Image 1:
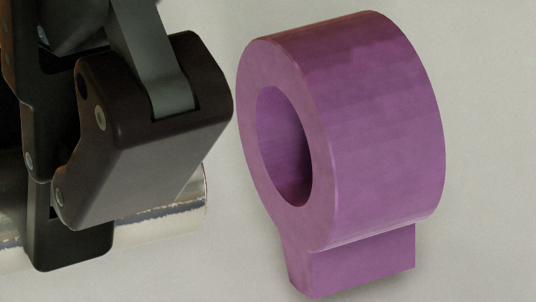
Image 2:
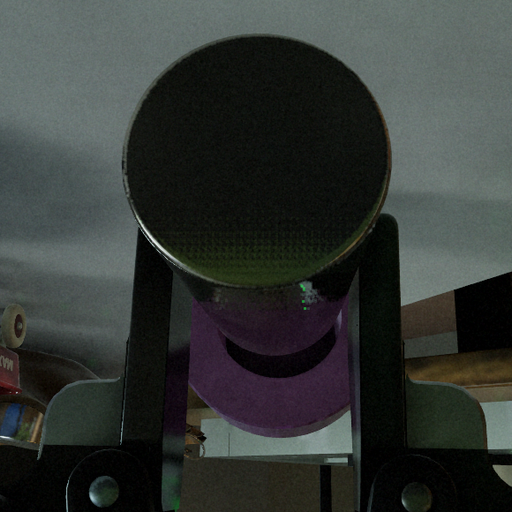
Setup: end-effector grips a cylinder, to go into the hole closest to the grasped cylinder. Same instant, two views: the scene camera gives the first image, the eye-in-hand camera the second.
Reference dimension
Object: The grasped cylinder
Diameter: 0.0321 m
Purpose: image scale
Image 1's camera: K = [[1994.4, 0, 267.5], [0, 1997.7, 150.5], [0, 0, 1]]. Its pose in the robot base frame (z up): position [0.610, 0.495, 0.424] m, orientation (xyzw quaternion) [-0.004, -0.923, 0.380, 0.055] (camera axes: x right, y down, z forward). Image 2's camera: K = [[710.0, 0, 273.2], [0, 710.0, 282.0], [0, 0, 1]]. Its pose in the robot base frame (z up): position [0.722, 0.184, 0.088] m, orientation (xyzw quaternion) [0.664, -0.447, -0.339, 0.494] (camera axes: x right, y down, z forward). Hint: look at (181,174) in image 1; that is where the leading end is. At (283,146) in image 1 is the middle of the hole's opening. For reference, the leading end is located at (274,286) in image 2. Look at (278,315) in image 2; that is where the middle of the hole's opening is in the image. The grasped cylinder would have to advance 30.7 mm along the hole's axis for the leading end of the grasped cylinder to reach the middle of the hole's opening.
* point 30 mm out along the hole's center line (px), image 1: (183,174)
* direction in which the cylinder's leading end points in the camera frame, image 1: [0.88, -0.19, 0.44]
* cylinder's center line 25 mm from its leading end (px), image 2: (271,261)
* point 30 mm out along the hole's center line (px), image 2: (275,284)
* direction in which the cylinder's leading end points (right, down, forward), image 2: [0.03, 0.19, 0.98]
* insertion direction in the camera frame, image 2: [0.03, 0.28, 0.96]
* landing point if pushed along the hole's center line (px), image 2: (277,317)
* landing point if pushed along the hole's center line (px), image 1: (283,145)
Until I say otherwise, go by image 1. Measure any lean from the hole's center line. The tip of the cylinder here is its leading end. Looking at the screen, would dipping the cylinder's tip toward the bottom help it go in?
No
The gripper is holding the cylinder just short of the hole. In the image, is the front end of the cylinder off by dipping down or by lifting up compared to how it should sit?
down
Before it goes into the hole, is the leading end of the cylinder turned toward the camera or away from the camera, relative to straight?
away
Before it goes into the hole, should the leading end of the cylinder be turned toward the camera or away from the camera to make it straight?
toward
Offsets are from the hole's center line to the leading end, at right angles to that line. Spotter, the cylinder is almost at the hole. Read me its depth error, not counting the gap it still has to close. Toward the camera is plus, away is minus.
+0.6 mm
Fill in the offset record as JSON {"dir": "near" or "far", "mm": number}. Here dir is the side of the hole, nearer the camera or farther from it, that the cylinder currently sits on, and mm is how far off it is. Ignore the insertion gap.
{"dir": "near", "mm": 0.6}
